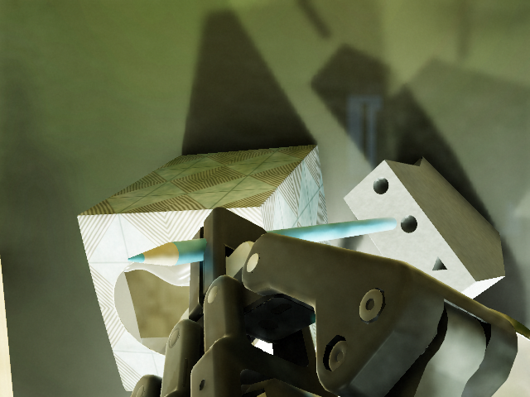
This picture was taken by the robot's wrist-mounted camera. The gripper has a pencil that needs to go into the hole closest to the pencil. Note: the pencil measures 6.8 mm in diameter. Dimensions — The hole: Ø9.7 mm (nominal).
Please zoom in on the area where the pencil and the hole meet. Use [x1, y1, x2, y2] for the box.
[340, 170, 440, 270]
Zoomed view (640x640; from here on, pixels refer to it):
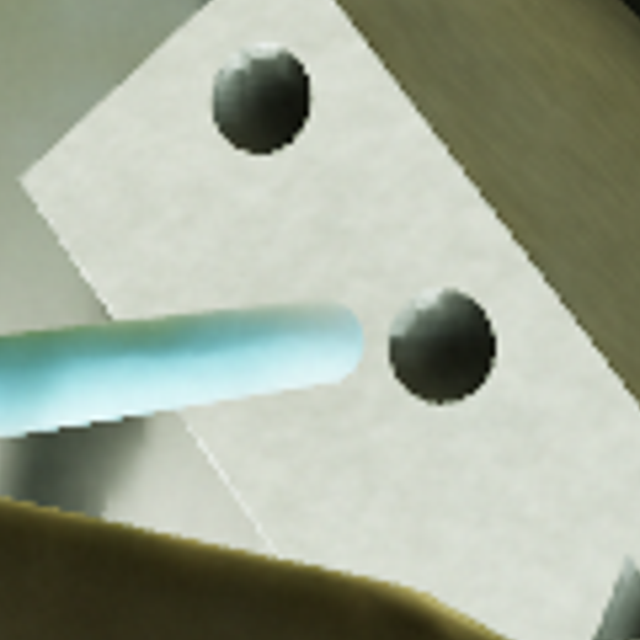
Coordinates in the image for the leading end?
[328, 339]
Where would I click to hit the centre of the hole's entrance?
[441, 346]
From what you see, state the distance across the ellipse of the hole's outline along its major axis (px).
117
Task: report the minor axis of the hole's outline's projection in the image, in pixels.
108
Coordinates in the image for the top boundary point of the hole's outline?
[441, 287]
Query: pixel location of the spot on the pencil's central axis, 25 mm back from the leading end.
[193, 358]
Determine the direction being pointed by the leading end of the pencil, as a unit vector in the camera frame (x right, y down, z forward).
[0.58, -0.02, 0.81]
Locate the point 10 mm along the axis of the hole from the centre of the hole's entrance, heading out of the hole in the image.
[386, 345]
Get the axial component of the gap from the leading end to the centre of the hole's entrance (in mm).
15.8
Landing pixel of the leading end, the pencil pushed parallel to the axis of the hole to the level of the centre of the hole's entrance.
[416, 340]
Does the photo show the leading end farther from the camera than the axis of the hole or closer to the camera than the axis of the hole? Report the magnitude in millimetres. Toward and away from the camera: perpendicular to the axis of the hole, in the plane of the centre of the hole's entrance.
2.2 mm farther
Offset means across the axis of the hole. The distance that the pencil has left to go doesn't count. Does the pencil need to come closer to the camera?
Yes.
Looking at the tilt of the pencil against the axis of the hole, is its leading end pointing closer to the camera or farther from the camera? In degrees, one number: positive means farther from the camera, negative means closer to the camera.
4
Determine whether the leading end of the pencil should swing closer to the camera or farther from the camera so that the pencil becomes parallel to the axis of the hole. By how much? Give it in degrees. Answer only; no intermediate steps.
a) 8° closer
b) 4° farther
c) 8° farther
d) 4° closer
d
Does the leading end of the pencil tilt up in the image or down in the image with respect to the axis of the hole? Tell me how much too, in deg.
4° up
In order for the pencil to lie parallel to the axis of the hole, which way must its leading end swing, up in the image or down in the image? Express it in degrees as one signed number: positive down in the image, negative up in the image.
4
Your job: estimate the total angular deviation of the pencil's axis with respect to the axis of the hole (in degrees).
5
